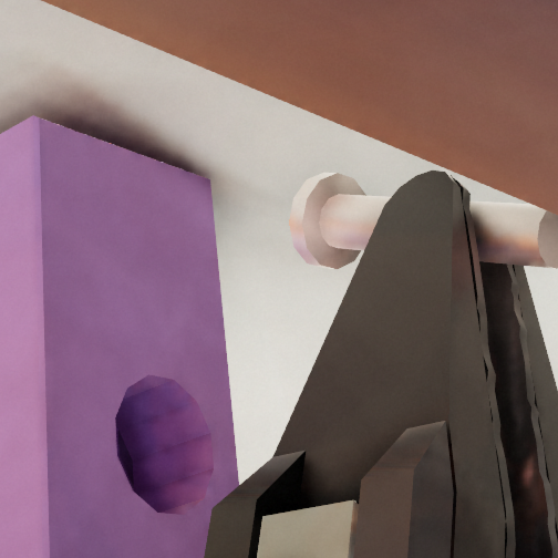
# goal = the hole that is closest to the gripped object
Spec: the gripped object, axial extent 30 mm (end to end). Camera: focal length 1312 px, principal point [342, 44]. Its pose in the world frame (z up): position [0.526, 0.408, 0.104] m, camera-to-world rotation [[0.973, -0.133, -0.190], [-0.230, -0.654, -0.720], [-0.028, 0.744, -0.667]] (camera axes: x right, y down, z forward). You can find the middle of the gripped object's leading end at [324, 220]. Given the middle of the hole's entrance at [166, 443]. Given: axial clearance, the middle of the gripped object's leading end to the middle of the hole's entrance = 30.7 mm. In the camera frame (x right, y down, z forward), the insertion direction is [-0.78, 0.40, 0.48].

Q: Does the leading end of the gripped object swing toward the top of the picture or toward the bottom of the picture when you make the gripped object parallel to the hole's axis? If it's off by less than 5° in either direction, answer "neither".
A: down

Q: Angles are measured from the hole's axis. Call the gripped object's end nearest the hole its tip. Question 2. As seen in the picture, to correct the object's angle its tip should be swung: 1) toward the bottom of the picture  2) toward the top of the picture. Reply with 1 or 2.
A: 1

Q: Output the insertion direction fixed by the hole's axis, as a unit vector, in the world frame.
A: [-0.90, -0.43, 0.00]

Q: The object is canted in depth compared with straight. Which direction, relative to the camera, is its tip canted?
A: Away from the camera

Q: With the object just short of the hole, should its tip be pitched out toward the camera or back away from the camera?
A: Out toward the camera

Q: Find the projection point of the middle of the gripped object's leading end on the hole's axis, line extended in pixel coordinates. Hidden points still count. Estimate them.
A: [379, 367]

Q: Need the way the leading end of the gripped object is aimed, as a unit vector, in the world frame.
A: [-0.82, -0.38, -0.42]

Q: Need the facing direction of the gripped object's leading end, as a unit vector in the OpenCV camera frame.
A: [-0.70, 0.05, 0.71]

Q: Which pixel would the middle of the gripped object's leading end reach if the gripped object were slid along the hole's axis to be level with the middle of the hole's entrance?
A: [120, 308]

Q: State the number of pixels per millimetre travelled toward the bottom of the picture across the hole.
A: 9.0

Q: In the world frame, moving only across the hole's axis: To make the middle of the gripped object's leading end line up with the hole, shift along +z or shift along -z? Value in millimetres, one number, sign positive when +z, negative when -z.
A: +12.9

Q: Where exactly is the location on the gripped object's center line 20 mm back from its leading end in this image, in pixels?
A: [470, 230]
